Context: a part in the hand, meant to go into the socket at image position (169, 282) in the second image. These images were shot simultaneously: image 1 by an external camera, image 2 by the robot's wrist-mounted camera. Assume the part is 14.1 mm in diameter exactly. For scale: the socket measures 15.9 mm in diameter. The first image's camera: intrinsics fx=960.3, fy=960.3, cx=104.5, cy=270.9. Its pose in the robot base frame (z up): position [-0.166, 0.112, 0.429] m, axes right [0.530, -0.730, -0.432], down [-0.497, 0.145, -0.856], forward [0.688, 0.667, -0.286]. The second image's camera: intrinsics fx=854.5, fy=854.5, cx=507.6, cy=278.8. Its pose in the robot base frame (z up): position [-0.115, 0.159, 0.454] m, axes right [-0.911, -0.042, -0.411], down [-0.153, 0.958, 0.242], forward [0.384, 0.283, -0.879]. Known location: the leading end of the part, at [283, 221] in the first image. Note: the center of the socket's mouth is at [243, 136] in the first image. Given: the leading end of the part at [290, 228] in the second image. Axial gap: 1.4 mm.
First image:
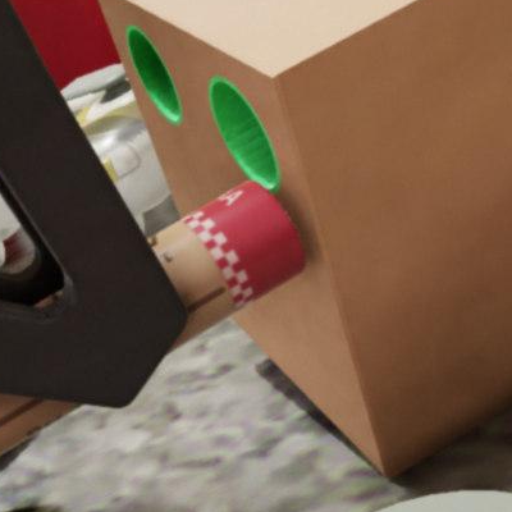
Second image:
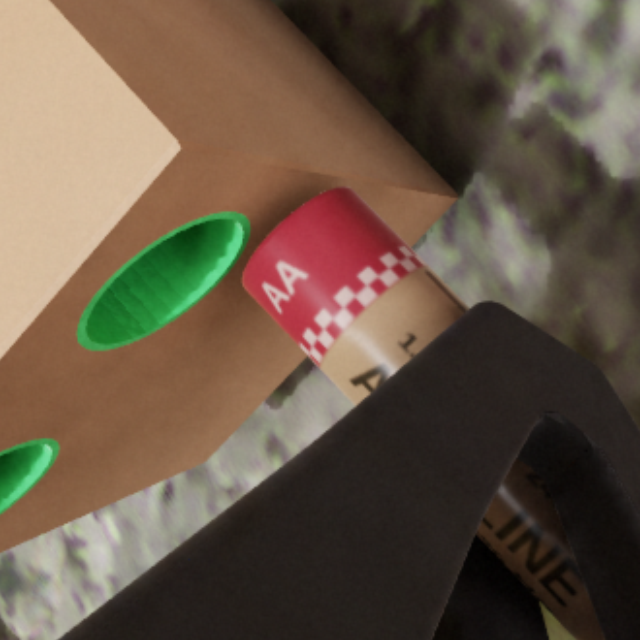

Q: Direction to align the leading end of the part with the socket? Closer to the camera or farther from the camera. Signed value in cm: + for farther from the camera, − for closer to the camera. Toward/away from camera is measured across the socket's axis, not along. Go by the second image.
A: -0.54
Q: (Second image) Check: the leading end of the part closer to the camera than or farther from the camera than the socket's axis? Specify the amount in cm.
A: Farther, 0.54 cm
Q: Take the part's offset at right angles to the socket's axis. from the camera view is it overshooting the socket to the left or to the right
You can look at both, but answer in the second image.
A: to the right
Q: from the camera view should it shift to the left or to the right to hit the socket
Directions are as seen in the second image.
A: to the left
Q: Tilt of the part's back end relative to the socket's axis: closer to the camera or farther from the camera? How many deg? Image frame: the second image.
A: Farther, 1 degree
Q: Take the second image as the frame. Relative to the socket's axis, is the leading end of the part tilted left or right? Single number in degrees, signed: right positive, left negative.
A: -1
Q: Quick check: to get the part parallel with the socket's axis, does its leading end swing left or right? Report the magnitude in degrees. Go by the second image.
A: Right, 1 degree
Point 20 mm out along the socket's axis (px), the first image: [113, 206]
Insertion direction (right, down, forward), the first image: [0.87, -0.48, 0.12]
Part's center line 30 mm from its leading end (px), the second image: [505, 452]
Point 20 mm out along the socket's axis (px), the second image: [317, 449]
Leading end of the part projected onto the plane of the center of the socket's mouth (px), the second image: [281, 218]
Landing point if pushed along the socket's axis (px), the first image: [292, 216]
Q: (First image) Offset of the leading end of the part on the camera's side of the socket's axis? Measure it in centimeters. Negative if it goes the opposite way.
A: 0.18
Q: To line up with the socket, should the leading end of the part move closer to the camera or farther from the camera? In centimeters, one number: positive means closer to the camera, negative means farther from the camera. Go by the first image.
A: -0.18
